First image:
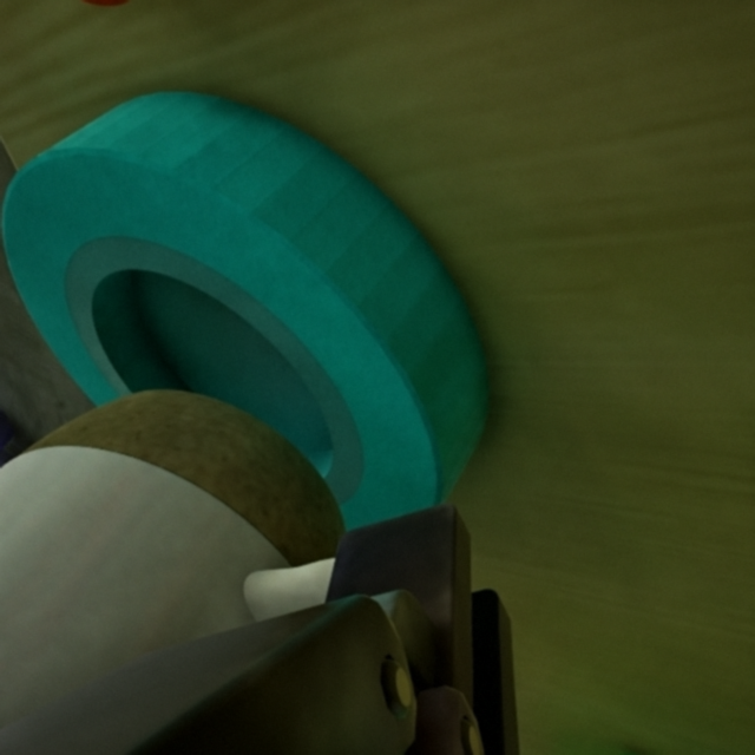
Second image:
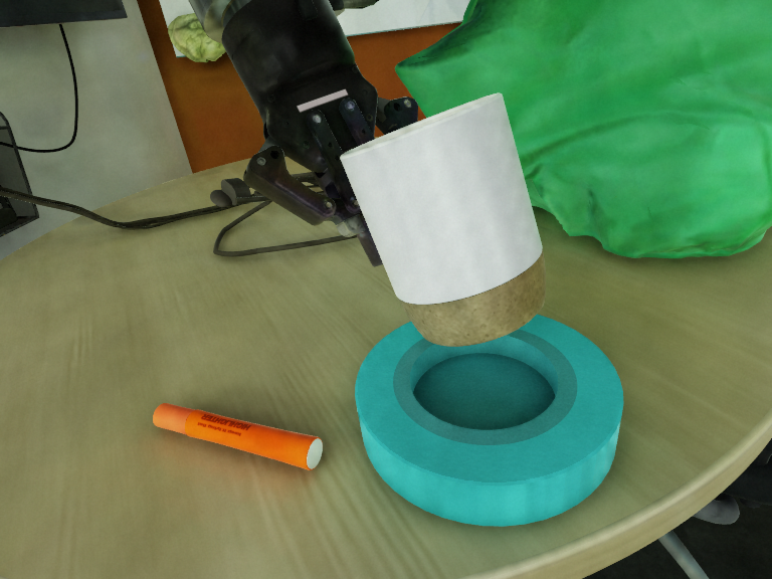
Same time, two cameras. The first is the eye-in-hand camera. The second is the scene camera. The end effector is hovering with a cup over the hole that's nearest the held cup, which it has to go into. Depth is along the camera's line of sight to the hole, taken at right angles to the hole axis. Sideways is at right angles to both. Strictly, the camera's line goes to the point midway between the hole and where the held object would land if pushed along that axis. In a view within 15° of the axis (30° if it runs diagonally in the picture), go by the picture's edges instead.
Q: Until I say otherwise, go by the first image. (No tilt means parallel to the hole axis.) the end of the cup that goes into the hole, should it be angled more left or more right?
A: right
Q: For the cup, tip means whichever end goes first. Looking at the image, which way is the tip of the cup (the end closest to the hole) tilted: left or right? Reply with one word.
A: left
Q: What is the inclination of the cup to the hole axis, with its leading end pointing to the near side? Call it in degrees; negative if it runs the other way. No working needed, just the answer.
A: -17
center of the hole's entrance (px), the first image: (208, 390)
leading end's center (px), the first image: (215, 505)
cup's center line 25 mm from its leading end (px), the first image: (164, 576)
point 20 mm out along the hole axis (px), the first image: (163, 439)
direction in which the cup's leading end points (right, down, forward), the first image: [0.30, -0.53, 0.79]
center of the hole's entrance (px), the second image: (481, 375)
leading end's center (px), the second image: (481, 313)
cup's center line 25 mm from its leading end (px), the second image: (468, 276)
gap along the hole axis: 27.6 mm
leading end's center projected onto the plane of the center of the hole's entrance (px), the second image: (482, 350)
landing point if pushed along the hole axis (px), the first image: (274, 431)
